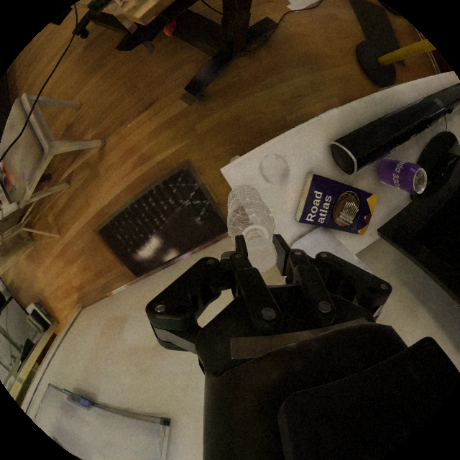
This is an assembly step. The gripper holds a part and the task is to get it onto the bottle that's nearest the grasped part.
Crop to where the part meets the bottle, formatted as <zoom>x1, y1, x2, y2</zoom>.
<zoom>210, 190, 310, 290</zoom>
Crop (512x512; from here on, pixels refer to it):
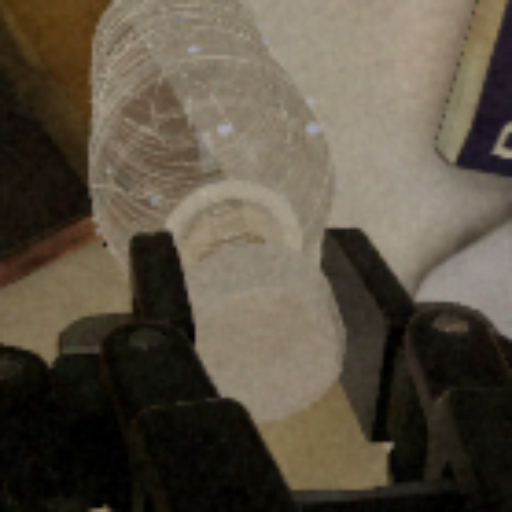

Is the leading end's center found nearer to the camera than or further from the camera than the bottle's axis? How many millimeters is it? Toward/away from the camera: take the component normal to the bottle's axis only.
11.6 mm nearer

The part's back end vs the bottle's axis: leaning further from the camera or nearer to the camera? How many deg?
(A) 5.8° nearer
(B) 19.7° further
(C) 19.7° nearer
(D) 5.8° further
D

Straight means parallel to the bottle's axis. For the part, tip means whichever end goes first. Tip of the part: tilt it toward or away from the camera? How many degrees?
Away, 5.8°

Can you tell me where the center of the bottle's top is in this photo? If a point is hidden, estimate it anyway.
x=239, y=276

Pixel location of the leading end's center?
x=250, y=312

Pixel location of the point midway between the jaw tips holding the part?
x=245, y=283

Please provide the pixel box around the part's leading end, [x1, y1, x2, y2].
[166, 241, 332, 377]

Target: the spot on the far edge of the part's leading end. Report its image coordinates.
x=267, y=373

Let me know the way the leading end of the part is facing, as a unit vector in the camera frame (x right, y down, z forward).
[-0.02, -0.50, 0.87]

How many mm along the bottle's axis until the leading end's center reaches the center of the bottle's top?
34.1 mm

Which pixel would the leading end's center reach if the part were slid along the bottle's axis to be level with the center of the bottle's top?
x=227, y=228

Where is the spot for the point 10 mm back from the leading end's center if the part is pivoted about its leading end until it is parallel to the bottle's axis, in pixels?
x=258, y=343

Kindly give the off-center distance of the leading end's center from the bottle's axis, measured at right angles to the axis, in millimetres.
11.6
